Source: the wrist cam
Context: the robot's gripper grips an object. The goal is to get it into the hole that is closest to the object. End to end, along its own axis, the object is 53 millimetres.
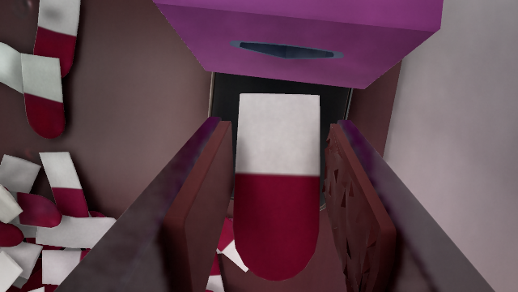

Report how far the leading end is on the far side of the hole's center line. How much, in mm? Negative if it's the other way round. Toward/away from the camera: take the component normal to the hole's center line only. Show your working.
Leading end at (279, 95), hole at (285, 52)
Gap along the axis ≈ 13.4 mm
Pushed straight in, it lands at (285, 52)
Its miss has a component of 0.3 px farther from the camera
Scale that way ≈ 1.24 px/mm
Offset = 0.3 / 1.24 = 0.2 mm
So: 0.2
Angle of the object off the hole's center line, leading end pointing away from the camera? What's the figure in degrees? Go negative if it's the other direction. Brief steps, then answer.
Leading end at (279, 95)
50 mm back along its center line: (274, 267)
If it were straight, that would be at (257, 261)
The difference has a component of 5.0 px closer to the camera
At about 1.26 px/mm, that's 5.0 / 1.26 = 4.0 mm
Its rear end leans asin(4.0 / 50) = 5° that way, so its leading end points farther from the camera
So: 5
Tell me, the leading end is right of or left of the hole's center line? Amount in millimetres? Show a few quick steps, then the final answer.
Leading end at (279, 95), hole at (285, 52)
Gap along the axis ≈ 13.4 mm
Pushed straight in, it lands at (285, 52)
Its miss has a component of 0.8 px left
Scale that way ≈ 3.27 px/mm
Offset = 0.8 / 3.27 = 0.2 mm
So: 0.2 mm left
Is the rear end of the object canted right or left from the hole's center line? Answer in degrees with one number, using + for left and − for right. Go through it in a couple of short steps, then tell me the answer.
Leading end at (279, 95)
50 mm back along its center line: (274, 267)
If it were straight, that would be at (257, 261)
The difference has a component of 16.8 px right
At about 3.46 px/mm, that's 16.8 / 3.46 = 4.9 mm
Its rear end leans asin(4.9 / 50) = 6° that way, so its leading end points left
So: -6
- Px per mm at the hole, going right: 3.3
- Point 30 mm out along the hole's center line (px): (273, 149)
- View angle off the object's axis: 73°
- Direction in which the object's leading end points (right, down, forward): [0.04, -0.99, 0.13]
